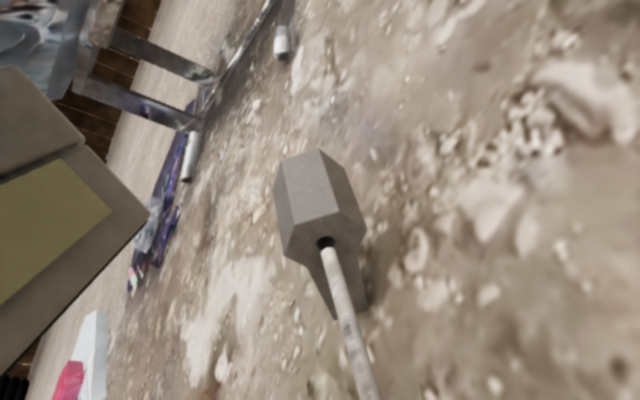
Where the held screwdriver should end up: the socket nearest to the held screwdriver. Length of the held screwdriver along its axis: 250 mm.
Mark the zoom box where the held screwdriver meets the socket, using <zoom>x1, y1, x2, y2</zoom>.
<zoom>270, 210, 370, 310</zoom>
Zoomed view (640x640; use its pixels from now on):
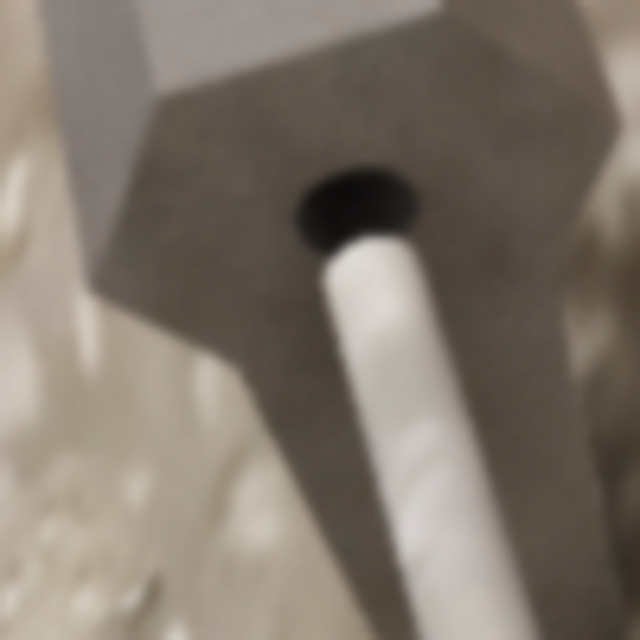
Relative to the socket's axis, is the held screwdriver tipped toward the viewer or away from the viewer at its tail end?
Toward
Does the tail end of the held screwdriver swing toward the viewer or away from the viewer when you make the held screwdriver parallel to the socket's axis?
Away
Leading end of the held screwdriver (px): (373, 274)
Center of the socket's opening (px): (357, 213)
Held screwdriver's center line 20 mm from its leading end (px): (424, 446)
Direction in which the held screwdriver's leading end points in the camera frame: [-0.18, -0.57, 0.80]
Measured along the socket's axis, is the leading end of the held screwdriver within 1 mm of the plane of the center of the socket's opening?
No
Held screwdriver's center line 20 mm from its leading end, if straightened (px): (425, 465)
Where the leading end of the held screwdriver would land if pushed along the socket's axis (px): (352, 200)
